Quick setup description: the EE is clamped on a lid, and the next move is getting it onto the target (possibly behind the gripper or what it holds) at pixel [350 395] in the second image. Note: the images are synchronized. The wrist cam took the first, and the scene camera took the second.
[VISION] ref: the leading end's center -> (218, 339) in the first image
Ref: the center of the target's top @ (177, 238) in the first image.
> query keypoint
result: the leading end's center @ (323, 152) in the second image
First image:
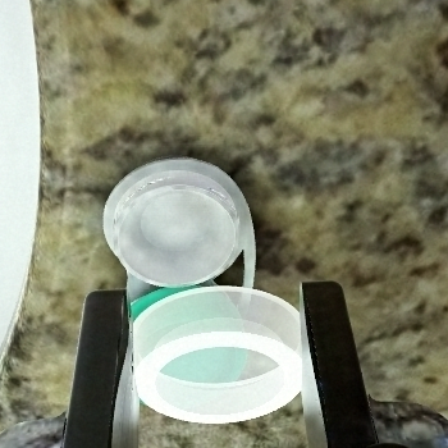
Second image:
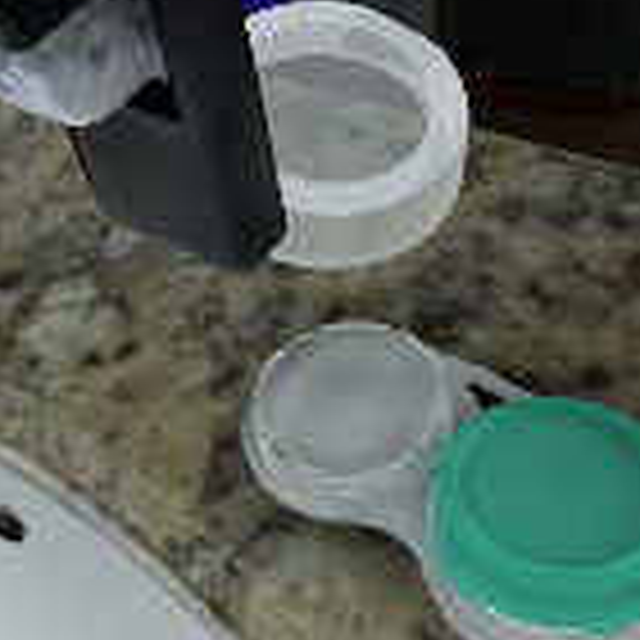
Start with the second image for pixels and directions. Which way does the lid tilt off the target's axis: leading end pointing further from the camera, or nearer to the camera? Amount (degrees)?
12 degrees further
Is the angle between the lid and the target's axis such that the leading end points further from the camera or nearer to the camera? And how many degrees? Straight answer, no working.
12 degrees further
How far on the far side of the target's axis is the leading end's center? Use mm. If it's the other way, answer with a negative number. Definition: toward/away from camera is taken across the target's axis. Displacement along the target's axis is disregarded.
7.0
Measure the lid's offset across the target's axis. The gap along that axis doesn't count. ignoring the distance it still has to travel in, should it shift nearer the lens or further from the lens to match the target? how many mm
nearer the lens, 7.0 mm
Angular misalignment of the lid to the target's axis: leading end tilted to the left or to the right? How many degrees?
8 degrees left
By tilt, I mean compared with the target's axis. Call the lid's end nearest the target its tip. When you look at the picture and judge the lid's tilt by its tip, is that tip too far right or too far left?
The tip is too far left.
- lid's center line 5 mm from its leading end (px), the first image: (219, 363)
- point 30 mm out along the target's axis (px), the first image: (185, 333)
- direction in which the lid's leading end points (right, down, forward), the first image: [-0.06, -0.75, 0.66]
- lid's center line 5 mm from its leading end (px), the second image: (326, 123)
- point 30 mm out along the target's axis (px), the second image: (330, 238)
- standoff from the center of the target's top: 36.9 mm
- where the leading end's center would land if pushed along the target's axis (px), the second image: (348, 355)
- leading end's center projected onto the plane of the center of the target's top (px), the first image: (202, 220)
